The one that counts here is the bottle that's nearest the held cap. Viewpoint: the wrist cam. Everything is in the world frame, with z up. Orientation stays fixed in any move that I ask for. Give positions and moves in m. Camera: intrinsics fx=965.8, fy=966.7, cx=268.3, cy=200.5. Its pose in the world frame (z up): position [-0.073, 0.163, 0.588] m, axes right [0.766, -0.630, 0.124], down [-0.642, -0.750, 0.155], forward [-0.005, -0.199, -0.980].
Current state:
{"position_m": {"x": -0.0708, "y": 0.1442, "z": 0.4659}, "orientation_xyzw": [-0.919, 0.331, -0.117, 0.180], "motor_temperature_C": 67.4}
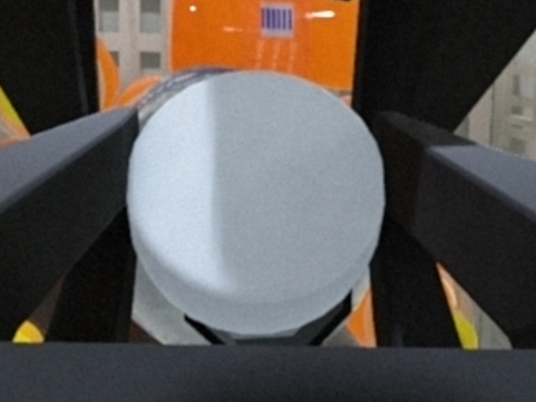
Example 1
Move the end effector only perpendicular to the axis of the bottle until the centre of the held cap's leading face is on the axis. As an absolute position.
{"x": -0.0752, "y": 0.1342, "z": 0.4659}
